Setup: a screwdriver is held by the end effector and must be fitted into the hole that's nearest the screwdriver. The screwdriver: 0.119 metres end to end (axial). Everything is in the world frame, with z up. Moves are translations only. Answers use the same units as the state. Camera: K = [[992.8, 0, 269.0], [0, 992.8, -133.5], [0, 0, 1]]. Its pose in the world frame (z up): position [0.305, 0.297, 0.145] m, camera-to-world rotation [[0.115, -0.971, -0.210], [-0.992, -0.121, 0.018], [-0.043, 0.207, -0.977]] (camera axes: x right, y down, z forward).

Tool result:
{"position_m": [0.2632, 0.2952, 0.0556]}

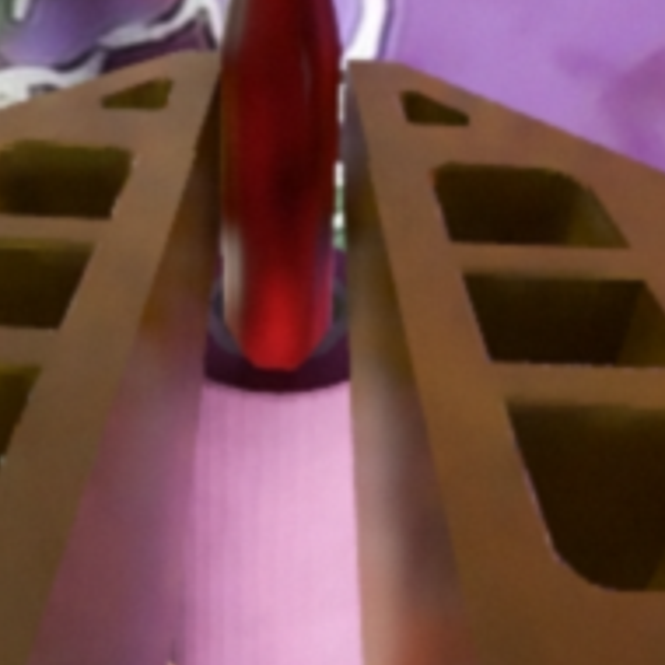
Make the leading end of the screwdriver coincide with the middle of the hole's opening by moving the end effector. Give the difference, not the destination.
[-0.0026, 0.0001, -0.0095]
